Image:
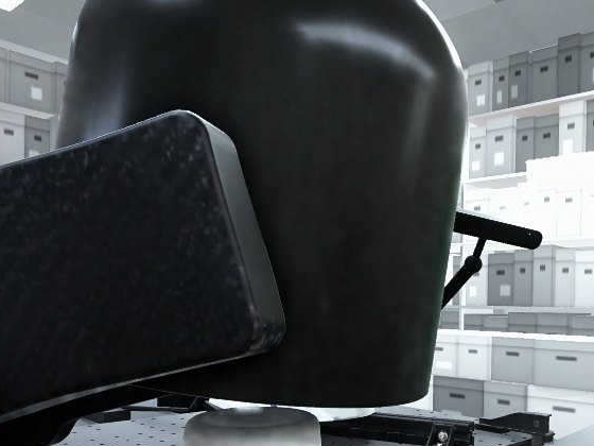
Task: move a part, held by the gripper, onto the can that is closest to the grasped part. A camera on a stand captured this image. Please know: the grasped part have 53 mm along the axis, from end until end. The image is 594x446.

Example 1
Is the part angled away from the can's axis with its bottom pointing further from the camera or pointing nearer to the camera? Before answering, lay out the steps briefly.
If it were straight, the part would be seen about 84° from end-on
It's seen about 81° from end-on
Its back end leans 84 - 81 = 3° nearer to the camera, so its bottom points further from the camera
Answer: Further
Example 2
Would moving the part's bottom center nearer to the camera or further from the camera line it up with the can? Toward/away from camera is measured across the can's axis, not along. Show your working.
Bottom at [242, 361], can at [254, 416]
Gap along the axis ≈ 6.2 mm
Pushed straight on, it lands at [242, 405]
Its miss has a component of 11.0 px further from the camera
Scale that way ≈ 1.35 px/mm
Offset = 11.0 / 1.35 = 8.1 mm
Answer: Nearer
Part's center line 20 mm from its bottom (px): [265, 219]
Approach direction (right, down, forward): [-0.02, 1.00, 0.01]
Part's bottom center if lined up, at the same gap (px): [255, 367]
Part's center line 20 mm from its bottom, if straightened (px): [244, 218]
